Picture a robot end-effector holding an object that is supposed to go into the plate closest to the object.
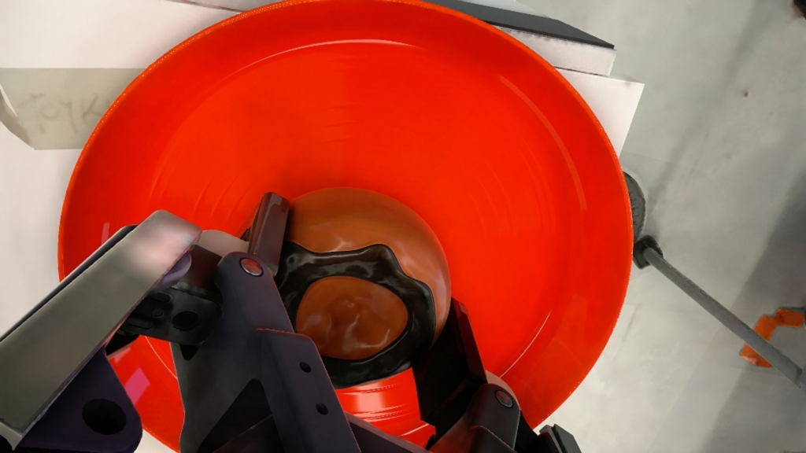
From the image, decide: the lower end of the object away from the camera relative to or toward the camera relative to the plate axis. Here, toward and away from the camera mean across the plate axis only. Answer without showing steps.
Toward
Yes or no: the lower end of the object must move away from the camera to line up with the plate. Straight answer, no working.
Yes
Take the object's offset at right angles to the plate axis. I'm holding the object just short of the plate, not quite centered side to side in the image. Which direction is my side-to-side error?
Leftward.
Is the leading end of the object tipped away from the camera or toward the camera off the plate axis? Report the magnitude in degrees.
0°
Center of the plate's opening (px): [358, 292]
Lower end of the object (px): [345, 275]
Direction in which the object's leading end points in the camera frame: [-0.13, -0.44, 0.89]
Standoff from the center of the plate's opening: 7.3 mm
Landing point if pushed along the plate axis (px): [344, 264]
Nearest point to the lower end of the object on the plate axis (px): [359, 305]
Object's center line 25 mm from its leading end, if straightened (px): [350, 322]
